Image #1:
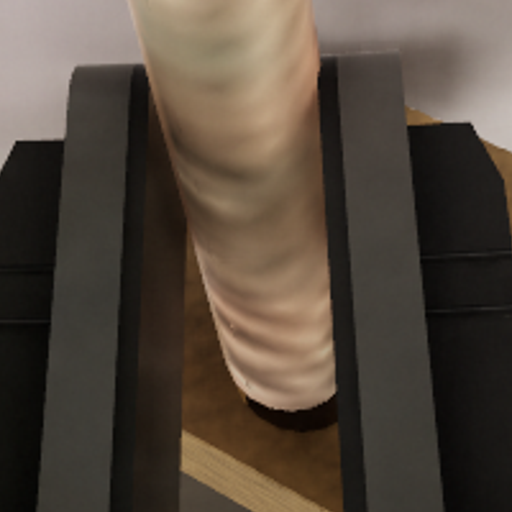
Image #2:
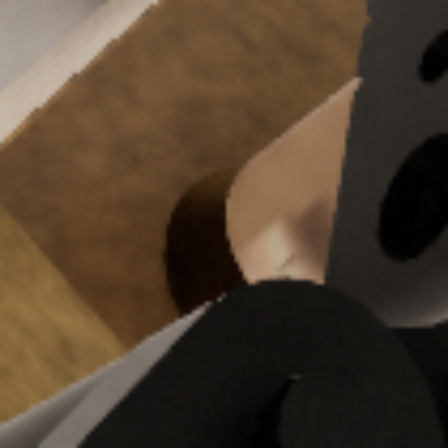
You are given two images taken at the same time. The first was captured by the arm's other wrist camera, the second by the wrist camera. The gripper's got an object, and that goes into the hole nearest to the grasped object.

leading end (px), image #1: [290, 347]
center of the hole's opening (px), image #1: [301, 357]
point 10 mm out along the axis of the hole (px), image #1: [293, 331]
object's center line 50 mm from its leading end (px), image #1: [238, 79]
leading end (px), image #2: [299, 244]
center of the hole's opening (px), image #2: [252, 267]
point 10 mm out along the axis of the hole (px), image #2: [336, 223]
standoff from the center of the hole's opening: 7 mm
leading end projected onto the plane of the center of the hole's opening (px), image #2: [243, 272]
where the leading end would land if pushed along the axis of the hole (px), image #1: [295, 364]

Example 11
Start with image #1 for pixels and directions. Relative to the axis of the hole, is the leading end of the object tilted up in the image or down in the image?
down

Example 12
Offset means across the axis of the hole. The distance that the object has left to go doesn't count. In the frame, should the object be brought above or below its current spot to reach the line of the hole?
Above

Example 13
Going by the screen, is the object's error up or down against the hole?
The error is down on the screen.

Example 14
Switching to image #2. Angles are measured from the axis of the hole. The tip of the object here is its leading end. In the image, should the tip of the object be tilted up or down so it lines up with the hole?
up

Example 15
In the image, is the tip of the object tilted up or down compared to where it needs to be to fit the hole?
down
